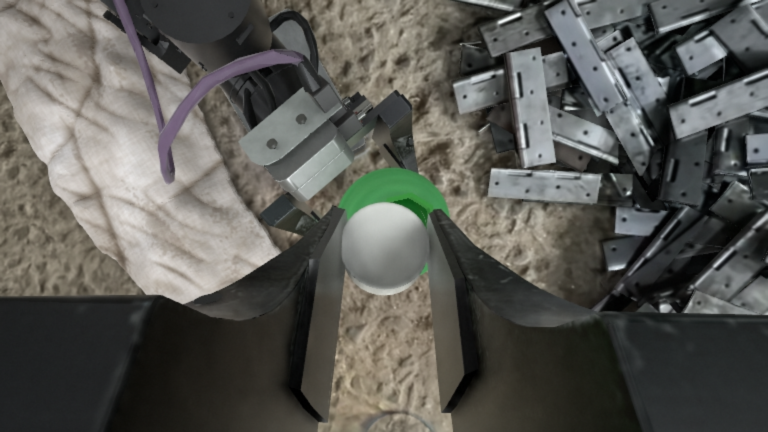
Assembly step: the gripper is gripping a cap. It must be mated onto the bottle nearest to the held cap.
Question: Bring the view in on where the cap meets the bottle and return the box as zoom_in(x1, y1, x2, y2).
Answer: zoom_in(280, 140, 510, 370)
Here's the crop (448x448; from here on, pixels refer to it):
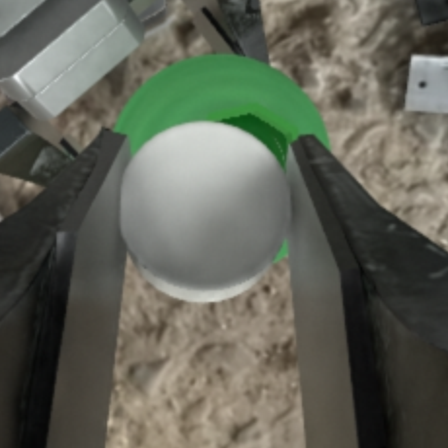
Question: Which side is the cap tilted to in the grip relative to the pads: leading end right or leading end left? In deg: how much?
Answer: Left, 1°
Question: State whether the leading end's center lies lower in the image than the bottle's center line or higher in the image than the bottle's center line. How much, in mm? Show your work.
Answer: Leading end at (202, 222), bottle at (246, 164)
Gap along the axis ≈ 7.4 mm
Pushed straight on, it lands at (201, 220)
Its miss has a component of 55.9 px down in the image
Scale that way ≈ 5.09 px/mm
Offset = 55.9 / 5.09 = 11.0 mm
Final answer: Lower, 11.0 mm
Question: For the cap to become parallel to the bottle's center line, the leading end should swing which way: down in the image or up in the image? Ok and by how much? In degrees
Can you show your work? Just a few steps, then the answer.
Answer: Leading end at (202, 222)
10 mm back along its center line: (203, 209)
If it were straight, that would be at (204, 226)
The difference has a component of 17.0 px up in the image
At about 5.72 px/mm, that's 17.0 / 5.72 = 3.0 mm
Its tail end leans asin(3.0 / 10) = 17° that way, so its leading end points down in the image
Final answer: Up, 17°
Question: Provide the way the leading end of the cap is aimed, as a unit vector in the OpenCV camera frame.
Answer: [-0.02, 0.32, 0.95]
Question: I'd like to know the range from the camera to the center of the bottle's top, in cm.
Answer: 15.9 cm
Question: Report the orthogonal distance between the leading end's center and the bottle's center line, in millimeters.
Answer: 14.1 mm
